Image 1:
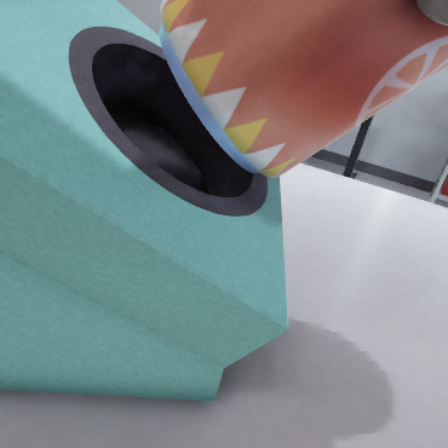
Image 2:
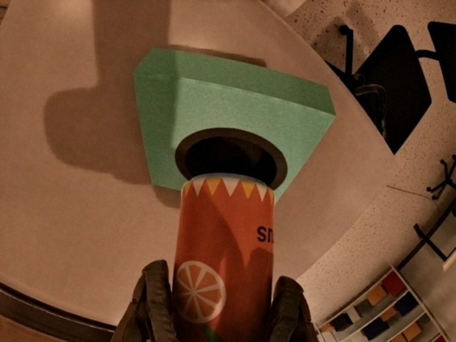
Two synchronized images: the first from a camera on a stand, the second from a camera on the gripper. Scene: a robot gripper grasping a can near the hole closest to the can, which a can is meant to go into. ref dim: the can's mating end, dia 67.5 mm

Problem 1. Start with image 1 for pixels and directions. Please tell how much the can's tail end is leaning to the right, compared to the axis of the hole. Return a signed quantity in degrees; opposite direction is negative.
12
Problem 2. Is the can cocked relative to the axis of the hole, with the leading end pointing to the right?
no
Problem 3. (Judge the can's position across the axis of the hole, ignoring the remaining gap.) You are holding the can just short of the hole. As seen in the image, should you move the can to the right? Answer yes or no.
No
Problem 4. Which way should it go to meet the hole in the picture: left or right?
Left
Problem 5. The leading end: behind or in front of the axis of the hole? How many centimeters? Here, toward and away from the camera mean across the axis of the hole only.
0.21 cm behind
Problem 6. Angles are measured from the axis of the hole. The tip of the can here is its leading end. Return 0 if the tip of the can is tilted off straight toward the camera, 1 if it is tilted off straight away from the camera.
0
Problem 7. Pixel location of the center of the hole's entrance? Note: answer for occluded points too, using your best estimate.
(181, 118)
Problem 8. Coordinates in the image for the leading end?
(211, 103)
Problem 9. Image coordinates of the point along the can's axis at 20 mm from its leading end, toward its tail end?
(260, 65)
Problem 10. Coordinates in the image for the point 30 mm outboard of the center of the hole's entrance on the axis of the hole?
(237, 47)
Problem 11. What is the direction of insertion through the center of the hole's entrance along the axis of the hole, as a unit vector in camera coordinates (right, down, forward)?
[-0.60, 0.49, 0.63]
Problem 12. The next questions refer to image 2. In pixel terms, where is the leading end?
(228, 185)
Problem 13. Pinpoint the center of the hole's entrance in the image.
(230, 169)
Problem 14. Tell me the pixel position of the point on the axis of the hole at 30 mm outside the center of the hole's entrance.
(223, 205)
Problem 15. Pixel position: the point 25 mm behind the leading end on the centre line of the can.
(226, 219)
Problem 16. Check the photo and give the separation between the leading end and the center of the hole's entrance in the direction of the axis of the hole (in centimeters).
1.05
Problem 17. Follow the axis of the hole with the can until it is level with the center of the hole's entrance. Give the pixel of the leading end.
(230, 173)
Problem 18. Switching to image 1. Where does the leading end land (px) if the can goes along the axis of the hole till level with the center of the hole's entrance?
(192, 125)
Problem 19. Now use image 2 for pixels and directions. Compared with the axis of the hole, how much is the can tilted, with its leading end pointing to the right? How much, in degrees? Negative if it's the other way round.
-6
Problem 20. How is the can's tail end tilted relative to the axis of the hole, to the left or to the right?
right
